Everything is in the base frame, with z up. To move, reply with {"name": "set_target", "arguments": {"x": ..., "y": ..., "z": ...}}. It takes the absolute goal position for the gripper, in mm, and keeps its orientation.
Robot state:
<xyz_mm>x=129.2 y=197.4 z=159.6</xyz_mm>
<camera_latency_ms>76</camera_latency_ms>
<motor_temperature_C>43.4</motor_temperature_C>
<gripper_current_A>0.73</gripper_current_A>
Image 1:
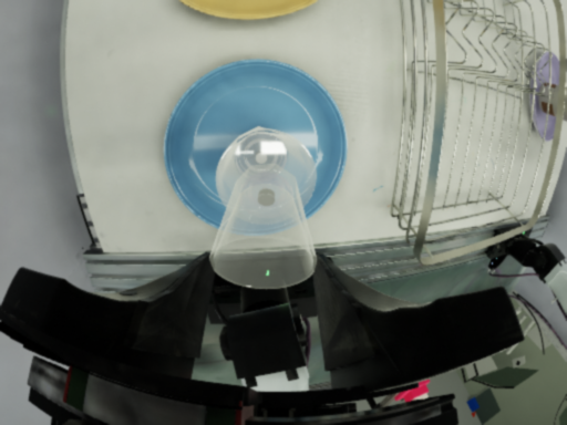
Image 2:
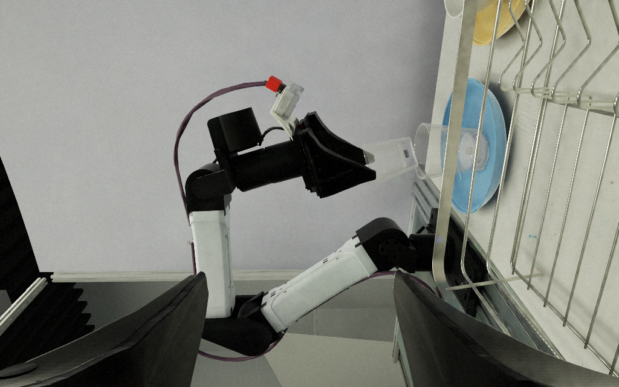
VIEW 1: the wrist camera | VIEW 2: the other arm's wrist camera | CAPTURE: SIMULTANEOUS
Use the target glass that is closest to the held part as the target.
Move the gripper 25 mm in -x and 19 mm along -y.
{"name": "set_target", "arguments": {"x": 104.2, "y": 178.4, "z": 159.6}}
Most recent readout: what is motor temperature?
43.4 C
